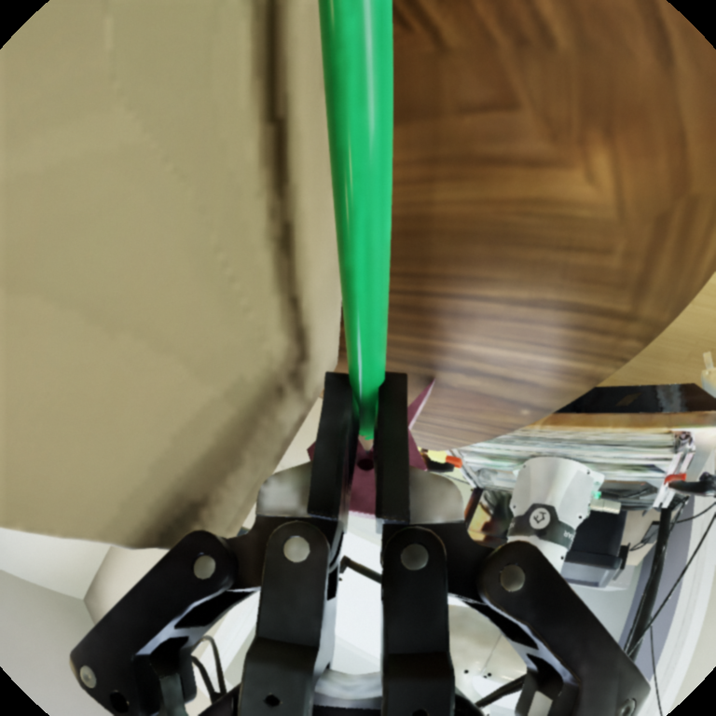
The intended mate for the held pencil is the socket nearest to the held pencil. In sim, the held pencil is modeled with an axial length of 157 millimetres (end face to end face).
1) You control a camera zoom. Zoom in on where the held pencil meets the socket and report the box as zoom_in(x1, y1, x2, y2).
zoom_in(330, 410, 430, 510)
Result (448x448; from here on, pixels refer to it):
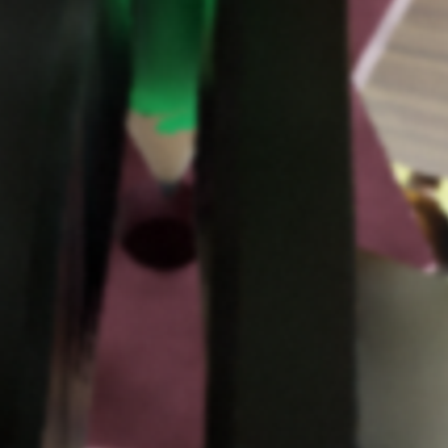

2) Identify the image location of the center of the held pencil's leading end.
[168, 195]

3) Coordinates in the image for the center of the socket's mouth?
[163, 223]

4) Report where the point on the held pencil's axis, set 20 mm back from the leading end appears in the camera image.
[165, 91]

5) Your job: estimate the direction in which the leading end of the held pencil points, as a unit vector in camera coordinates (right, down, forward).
[0.03, 0.63, 0.78]

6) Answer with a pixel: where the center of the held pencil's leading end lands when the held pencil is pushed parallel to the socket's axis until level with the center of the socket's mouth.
[168, 202]

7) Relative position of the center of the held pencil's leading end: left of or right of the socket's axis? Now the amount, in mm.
0.4 mm right

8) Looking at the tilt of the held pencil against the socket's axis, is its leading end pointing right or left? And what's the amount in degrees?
0.9° right

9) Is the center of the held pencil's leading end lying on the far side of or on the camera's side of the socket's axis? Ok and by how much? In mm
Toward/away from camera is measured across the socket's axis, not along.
1.8 mm to the far side

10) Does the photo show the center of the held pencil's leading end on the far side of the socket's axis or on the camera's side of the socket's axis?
far side

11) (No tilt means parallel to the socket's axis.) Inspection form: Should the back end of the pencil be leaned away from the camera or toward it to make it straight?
The back end should be leaned 4.6° toward the camera.

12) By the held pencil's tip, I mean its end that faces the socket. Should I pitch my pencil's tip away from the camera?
Yes.
